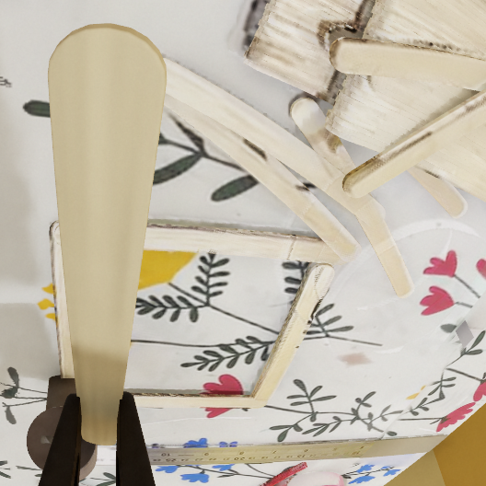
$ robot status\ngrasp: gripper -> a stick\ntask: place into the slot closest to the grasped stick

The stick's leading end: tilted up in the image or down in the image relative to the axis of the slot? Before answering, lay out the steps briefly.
Leading end at (99, 442)
50 mm back along its center line: (99, 390)
If it were straight, that would be at (98, 412)
The difference has a component of 22.4 px up in the image
At about 3.85 px/mm, that's 22.4 / 3.85 = 5.8 mm
Its tail end leans asin(5.8 / 50) = 7° that way, so its leading end points down in the image
=> down
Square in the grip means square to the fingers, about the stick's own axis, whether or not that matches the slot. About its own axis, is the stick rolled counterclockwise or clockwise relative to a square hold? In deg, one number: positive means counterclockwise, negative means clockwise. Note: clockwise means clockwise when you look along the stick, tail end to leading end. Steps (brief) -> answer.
Across its leading end, its midline runs from (88, 440) to (110, 444)
Square in the fingers, that would run from (87, 442) to (110, 442)
So it's rolled about 8° clockwise
=> -8
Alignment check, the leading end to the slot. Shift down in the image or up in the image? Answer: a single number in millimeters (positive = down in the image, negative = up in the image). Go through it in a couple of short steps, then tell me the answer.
Leading end at (99, 442), slot at (61, 440)
Gap along the axis ≈ 11.3 mm
Pushed straight in, it lands at (99, 447)
Its miss has a component of 6.0 px down in the image
Scale that way ≈ 2.56 px/mm
Offset = 6.0 / 2.56 = 2.3 mm
=> -2.3
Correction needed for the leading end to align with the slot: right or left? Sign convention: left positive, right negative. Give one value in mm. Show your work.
Leading end at (99, 442), slot at (61, 440)
Gap along the axis ≈ 11.3 mm
Pushed straight in, it lands at (99, 447)
Its miss has a component of 38.3 px right
Scale that way ≈ 2.59 px/mm
Offset = 38.3 / 2.59 = 14.8 mm
=> 14.8
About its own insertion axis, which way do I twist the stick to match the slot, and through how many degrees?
Counterclockwise, through 8 degrees.
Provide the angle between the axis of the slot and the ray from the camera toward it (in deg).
10°
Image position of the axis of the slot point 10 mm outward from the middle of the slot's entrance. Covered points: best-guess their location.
(58, 436)
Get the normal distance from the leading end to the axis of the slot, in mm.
15.0 mm
